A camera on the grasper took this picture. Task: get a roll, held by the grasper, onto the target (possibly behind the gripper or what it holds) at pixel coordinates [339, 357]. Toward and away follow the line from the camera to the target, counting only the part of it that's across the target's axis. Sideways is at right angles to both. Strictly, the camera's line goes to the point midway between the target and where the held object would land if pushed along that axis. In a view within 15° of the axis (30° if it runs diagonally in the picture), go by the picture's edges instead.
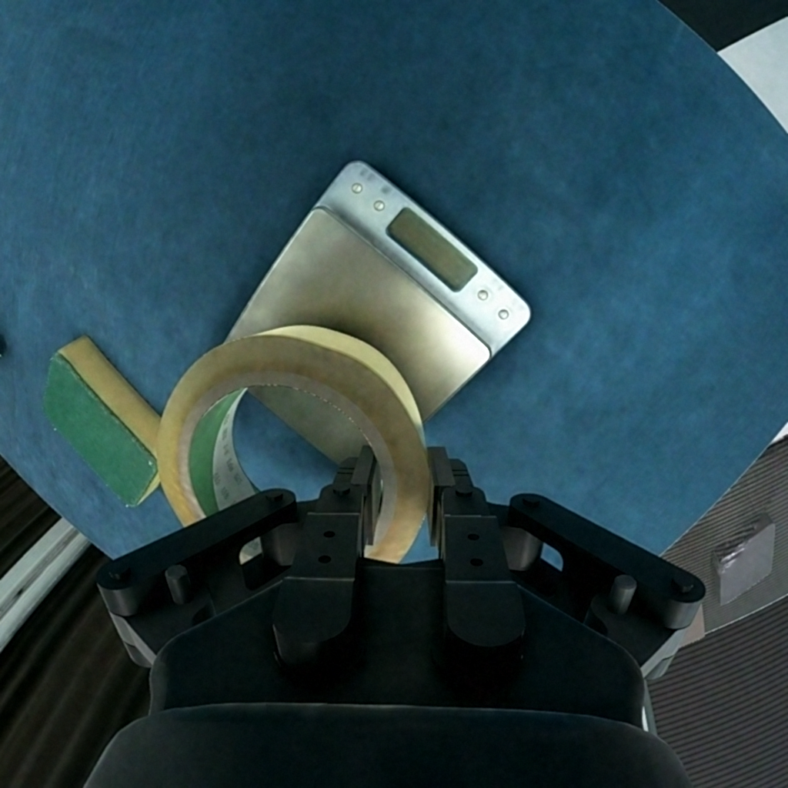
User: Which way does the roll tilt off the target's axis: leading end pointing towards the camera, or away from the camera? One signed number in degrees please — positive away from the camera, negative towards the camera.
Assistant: 13.9
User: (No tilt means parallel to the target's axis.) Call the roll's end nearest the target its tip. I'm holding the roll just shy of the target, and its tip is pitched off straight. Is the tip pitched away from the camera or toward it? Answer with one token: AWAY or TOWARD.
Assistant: AWAY
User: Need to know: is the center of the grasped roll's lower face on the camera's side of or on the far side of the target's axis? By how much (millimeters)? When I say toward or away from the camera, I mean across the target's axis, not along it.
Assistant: 36.0 mm to the far side
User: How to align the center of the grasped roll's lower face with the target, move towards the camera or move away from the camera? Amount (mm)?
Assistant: 36.0 mm towards
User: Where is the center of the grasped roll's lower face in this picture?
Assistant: (307, 442)
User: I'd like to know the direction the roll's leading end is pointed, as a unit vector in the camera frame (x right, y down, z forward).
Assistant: [0.02, -0.23, 0.97]
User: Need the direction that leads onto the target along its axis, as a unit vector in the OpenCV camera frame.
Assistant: [0.16, -0.41, 0.90]
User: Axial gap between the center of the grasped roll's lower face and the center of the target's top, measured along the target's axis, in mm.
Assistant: 17.0 mm
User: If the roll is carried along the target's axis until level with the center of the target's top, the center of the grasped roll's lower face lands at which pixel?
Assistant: (318, 424)
